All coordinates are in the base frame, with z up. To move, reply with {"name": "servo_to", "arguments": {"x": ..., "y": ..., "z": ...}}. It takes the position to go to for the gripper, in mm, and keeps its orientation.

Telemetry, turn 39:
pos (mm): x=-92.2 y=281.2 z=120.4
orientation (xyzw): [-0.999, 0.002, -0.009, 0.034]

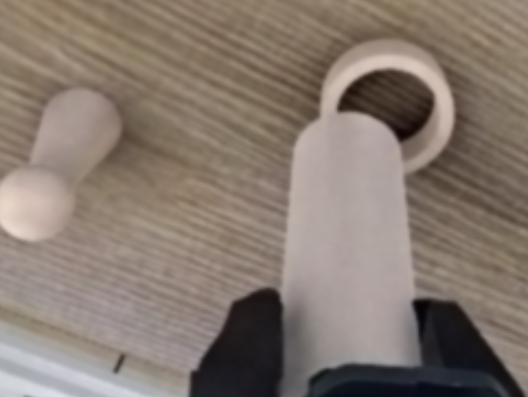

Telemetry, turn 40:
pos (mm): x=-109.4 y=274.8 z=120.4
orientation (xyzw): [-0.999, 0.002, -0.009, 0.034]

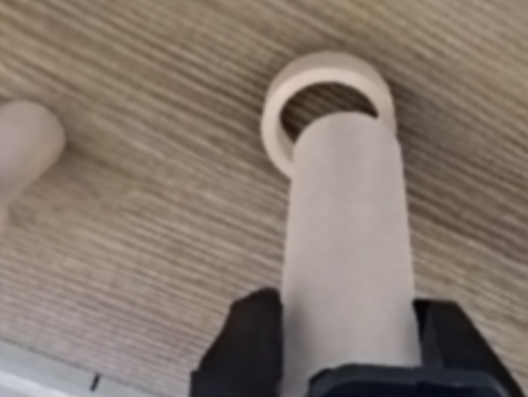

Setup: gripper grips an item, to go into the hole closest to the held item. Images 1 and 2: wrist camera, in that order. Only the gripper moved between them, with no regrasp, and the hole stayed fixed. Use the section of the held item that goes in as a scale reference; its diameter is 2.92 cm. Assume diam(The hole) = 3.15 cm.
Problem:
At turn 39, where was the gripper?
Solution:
x=-92.2 y=281.2 z=120.4
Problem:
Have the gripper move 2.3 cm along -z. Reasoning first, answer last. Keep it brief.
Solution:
Now at x=-109.4 y=274.8 z=120.4
Move by x=0.0 y=0.0 z=-23.0
x: -109.4 + 0.0 = -109.4
y: 274.8 + 0.0 = 274.8
z: 120.4 - 23.0 = 97.4
So: {"name": "servo_to", "arguments": {"x": -109.4, "y": 274.8, "z": 97.4}}
